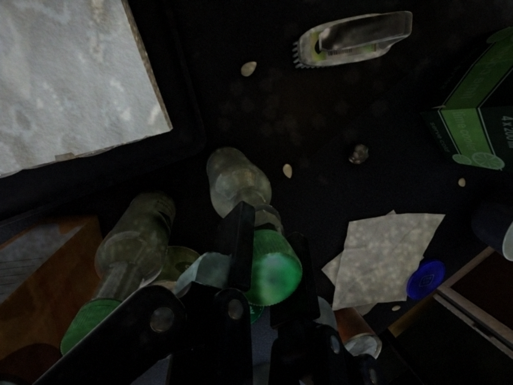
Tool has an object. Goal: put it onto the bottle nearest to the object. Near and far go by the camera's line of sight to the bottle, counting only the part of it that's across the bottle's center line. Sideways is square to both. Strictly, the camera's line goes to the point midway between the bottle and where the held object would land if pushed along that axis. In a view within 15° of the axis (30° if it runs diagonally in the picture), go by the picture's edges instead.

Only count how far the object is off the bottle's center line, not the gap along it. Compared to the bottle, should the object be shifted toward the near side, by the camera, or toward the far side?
Toward the far side, 3.0 mm.
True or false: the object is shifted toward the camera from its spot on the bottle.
True
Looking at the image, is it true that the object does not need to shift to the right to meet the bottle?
No
